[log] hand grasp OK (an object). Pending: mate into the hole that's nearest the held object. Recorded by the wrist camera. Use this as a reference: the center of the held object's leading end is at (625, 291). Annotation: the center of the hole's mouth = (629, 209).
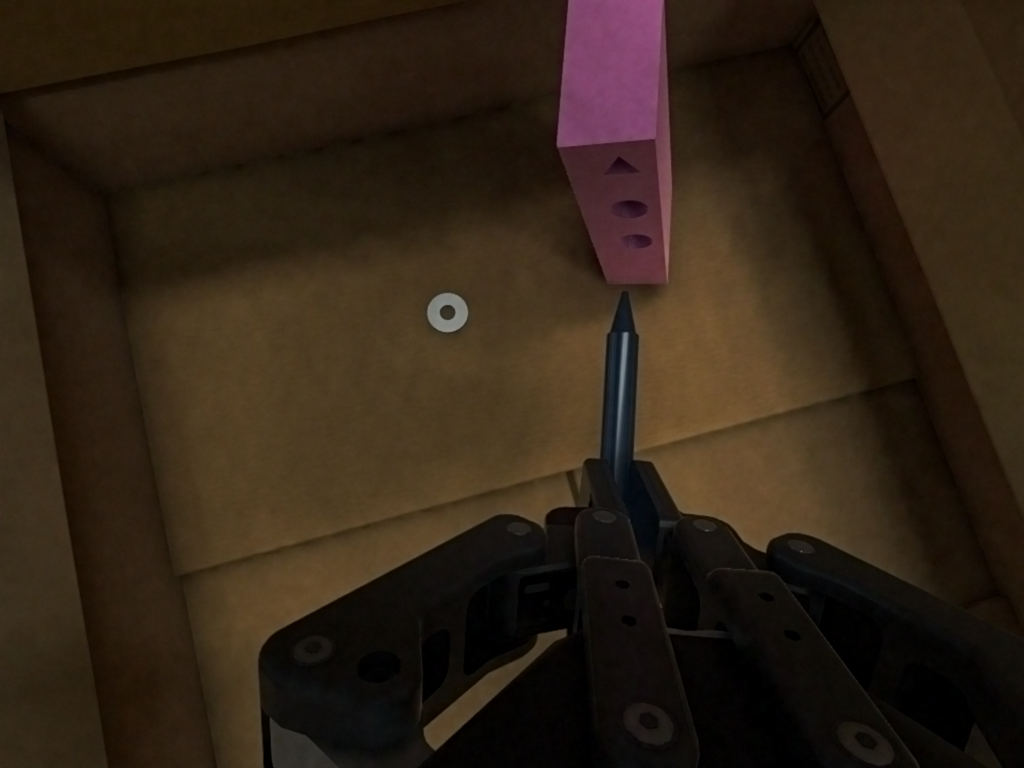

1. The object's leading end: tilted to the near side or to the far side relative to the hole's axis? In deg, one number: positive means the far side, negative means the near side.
0
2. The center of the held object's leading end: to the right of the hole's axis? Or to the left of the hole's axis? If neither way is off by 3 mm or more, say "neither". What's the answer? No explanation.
neither
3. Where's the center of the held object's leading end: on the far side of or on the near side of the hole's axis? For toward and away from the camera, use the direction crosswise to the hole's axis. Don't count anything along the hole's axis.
Near side
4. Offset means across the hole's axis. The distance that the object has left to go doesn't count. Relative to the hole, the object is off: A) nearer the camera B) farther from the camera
A
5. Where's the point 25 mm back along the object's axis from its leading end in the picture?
(621, 368)
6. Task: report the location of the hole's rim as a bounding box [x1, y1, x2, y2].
[609, 200, 648, 218]
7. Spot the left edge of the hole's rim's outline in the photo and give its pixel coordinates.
(609, 209)
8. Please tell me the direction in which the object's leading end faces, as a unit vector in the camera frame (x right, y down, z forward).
[0.08, -0.98, 0.17]
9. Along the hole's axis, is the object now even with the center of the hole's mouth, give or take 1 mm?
No
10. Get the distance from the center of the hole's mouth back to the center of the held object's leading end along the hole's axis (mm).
30
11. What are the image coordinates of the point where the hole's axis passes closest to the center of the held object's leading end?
(624, 295)
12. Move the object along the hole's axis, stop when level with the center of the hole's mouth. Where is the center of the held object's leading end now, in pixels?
(630, 203)
